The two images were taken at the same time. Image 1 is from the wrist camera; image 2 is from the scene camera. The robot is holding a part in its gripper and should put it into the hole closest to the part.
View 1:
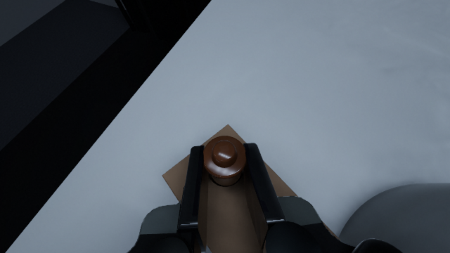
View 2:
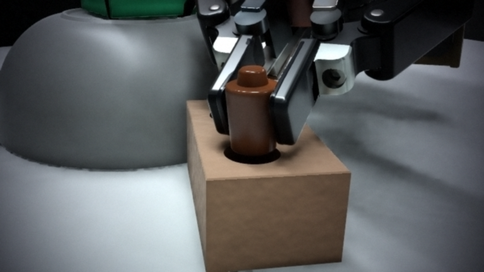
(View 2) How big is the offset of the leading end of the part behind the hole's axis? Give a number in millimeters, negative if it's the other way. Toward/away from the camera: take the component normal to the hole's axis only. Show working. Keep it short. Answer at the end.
View 2: lower end at (253, 146), hole at (252, 153)
View 1: lower end at (225, 170), hole at (225, 167)
Let g be the gap along the axis, d the offset away from view 2's camera, and s the offset to the right in view 2
s ≈ 0.4 mm
In view 2 it looks 2.3 mm out along the axis: 0.93 g + 0.38 d = 2.3
In view 1 it looks -1.5 mm out along the axis: 0.23 g - 0.95 d - 0.23 s = -1.5
Solving: g = 1.7 mm, d = 1.9 mm
Answer: +1.9
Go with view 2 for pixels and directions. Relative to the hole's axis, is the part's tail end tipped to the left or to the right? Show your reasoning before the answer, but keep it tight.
Lower end at (253, 146)
20 mm back along its center line: (252, 95)
If it were straight, that would be at (255, 94)
The difference has a component of 2.7 px to the left
At about 2.8 px/mm, that's 2.7 / 2.8 = 1.0 mm
Its tail end leans asin(1.0 / 20) = 3° that way, so its lower end points to the right
Answer: Left
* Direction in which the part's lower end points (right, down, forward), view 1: [0.03, 0.49, 0.87]
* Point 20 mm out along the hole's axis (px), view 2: (253, 100)
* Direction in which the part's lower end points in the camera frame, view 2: [0.03, 0.93, 0.37]
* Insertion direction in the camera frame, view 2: [-0.02, 0.94, 0.35]
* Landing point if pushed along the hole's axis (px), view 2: (253, 151)
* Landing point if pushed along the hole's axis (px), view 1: (226, 170)
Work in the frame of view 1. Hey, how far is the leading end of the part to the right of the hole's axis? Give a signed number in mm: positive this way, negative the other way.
+0.5
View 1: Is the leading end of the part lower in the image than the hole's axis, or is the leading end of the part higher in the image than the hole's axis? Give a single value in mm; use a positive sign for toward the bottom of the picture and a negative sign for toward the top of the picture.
+1.9
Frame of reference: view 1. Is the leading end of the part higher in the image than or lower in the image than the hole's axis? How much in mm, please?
1.9 mm lower
